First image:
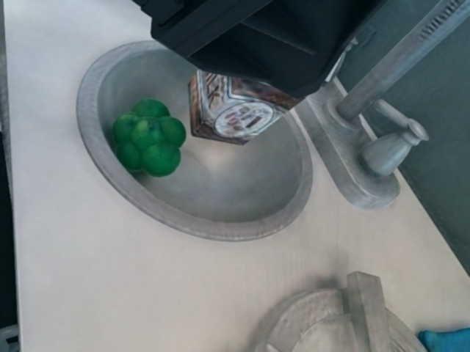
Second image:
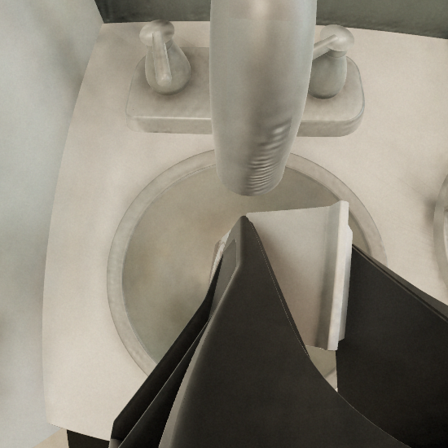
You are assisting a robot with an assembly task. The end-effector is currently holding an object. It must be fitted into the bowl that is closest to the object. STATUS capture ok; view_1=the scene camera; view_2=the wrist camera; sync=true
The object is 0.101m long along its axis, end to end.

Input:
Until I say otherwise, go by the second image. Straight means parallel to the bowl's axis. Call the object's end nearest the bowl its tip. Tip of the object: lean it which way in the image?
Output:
Right
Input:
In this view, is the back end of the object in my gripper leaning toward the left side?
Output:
No
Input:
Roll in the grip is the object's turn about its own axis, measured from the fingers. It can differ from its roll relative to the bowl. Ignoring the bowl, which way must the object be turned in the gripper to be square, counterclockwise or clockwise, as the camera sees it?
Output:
It must be turned clockwise in the gripper.
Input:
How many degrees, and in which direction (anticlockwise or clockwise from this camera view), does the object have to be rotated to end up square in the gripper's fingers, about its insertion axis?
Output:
3°, clockwise
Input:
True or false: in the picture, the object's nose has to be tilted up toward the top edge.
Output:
True
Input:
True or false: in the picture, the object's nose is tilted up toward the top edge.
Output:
False
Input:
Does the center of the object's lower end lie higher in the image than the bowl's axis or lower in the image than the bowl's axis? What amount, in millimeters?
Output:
Lower, 1 mm
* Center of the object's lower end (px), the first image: (216, 114)
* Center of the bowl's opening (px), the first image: (213, 123)
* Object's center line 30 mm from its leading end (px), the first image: (242, 88)
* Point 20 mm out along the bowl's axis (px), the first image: (227, 102)
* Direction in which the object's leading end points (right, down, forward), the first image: [-0.53, 0.34, 0.77]
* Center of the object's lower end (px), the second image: (245, 283)
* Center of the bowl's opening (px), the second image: (248, 282)
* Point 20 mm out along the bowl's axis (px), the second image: (249, 282)
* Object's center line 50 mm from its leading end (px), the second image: (275, 281)
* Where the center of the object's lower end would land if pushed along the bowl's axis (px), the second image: (245, 283)
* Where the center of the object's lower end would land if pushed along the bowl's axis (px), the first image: (212, 121)
